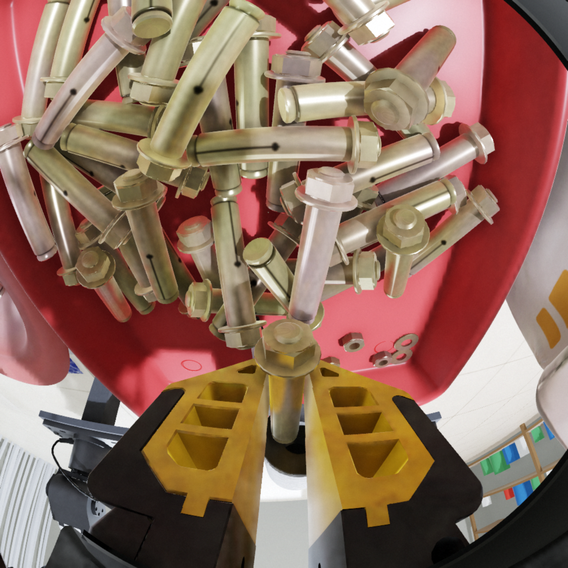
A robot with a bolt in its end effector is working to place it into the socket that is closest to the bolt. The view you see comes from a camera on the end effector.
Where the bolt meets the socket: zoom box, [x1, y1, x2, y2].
[210, 380, 320, 490]
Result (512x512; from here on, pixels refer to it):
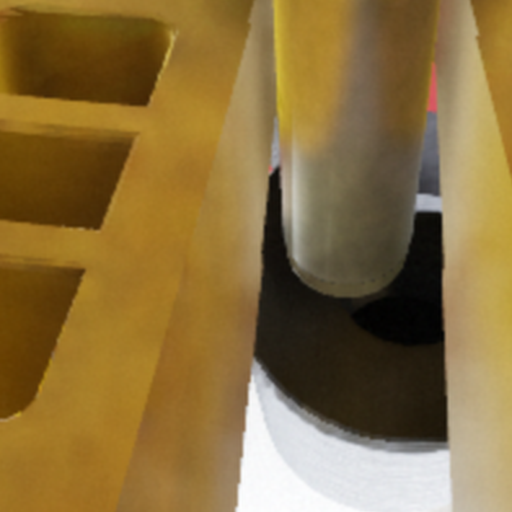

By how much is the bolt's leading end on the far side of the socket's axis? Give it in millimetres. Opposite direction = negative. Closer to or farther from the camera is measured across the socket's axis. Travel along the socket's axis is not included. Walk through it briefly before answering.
Leading end at (347, 247), socket at (415, 268)
Gap along the axis ≈ 0.7 mm
Pushed straight in, it lands at (346, 250)
Its miss has a component of 13.2 px away from the camera
Scale that way ≈ 10.05 px/mm
Offset = 13.2 / 10.05 = 1.3 mm
So: 1.3

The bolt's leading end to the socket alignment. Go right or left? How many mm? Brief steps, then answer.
Leading end at (347, 247), socket at (415, 268)
Gap along the axis ≈ 0.7 mm
Pushed straight in, it lands at (346, 250)
Its miss has a component of 69.7 px left
Scale that way ≈ 11.1 px/mm
Offset = 69.7 / 11.1 = 6.3 mm
So: Right, 6.3 mm

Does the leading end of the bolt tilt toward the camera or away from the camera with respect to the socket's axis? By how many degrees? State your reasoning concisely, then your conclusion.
Leading end at (347, 247)
30 mm back along its center line: (353, 68)
If it were straight, that would be at (348, 115)
The difference has a component of 48.7 px away from the camera
At about 12.25 px/mm, that's 48.7 / 12.25 = 4.0 mm
Its back end leans asin(4.0 / 30) = 8° that way, so its leading end points toward the camera
So: Toward, 8°

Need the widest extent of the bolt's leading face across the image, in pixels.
121 px

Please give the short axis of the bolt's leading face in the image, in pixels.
103 px

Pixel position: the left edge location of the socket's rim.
(331, 261)

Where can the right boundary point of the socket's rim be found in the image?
(499, 272)

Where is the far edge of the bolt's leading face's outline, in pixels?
(352, 197)

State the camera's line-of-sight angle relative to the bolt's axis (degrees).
26°

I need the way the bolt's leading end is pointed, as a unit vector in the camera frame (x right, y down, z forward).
[-0.01, 0.84, 0.55]

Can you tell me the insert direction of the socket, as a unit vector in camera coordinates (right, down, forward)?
[0.00, 0.76, 0.66]
